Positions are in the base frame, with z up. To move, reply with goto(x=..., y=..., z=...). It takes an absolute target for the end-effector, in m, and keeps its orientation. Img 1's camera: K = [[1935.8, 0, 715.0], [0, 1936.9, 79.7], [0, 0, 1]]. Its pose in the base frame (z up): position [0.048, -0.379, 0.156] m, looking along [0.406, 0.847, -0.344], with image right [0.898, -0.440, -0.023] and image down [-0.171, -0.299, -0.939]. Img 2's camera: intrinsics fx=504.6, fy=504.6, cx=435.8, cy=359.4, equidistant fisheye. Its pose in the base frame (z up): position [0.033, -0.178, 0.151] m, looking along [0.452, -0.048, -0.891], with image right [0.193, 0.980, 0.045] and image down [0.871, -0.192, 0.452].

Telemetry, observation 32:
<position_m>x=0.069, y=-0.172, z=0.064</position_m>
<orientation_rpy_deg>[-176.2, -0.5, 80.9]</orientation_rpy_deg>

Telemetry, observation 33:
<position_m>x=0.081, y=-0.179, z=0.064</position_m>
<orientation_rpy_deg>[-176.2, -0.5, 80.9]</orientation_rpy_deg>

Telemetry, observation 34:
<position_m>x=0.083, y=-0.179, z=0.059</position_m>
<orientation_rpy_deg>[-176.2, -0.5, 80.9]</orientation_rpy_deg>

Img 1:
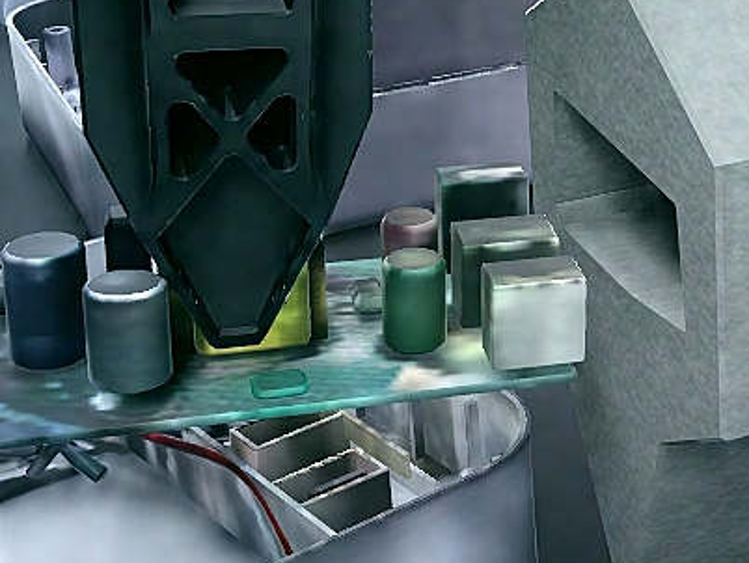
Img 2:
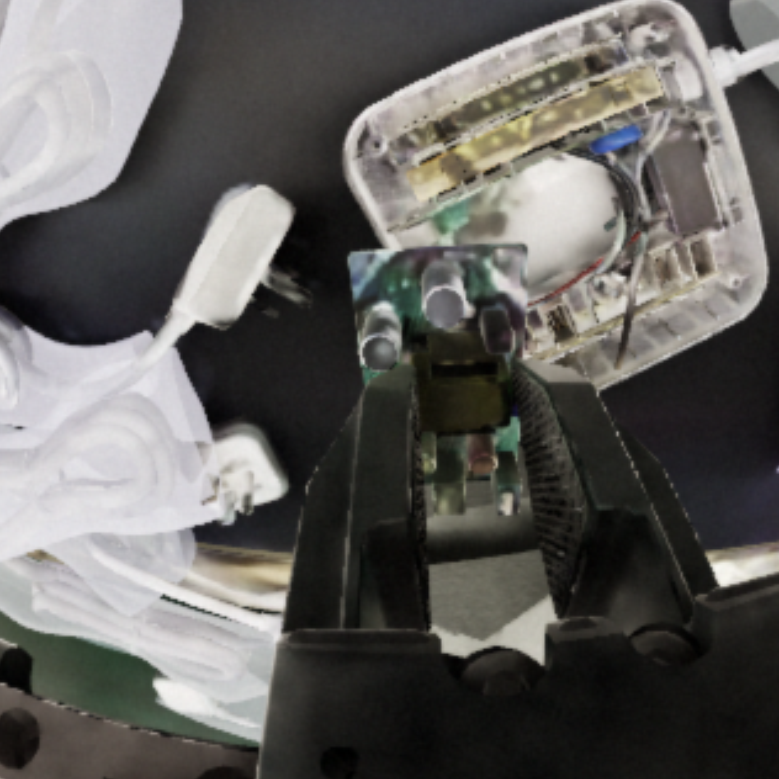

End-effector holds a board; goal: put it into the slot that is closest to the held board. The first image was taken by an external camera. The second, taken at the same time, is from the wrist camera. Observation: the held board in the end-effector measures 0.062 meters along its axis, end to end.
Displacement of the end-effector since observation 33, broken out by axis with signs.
x=0.002, y=0.000, z=-0.005
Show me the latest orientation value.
[-176.2, -0.5, 80.9]
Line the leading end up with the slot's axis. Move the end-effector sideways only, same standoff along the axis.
goto(x=0.083, y=-0.176, z=0.063)
